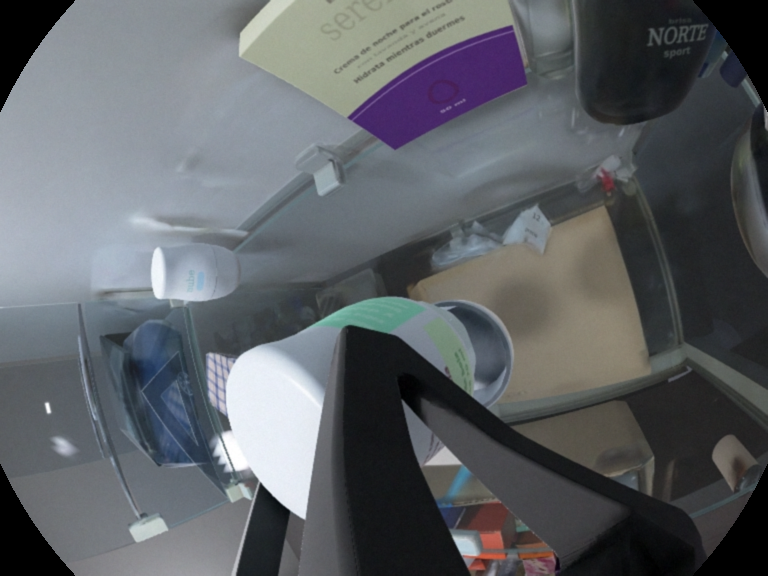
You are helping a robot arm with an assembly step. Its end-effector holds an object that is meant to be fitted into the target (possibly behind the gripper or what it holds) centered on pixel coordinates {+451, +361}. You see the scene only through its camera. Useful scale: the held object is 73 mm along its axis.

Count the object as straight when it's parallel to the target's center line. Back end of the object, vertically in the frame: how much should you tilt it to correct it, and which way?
3°, up

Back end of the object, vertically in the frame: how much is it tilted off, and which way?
3°, down

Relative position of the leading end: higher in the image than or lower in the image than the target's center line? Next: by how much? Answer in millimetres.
4 mm higher

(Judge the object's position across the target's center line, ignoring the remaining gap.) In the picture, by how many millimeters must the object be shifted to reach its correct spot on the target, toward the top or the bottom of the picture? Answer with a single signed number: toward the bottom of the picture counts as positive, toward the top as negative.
+4 mm

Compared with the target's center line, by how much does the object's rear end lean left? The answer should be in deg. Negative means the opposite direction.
-2

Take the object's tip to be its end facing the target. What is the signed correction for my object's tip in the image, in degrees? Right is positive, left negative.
2°
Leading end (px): [419, 357]
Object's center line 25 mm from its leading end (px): [390, 379]
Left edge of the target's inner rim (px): [402, 354]
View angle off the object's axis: 29°
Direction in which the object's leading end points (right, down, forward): [0.49, -0.09, 0.86]
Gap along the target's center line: 13 mm
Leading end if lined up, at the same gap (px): [440, 370]
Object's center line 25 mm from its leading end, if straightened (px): [388, 375]
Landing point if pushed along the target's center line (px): [432, 349]
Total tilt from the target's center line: 3°
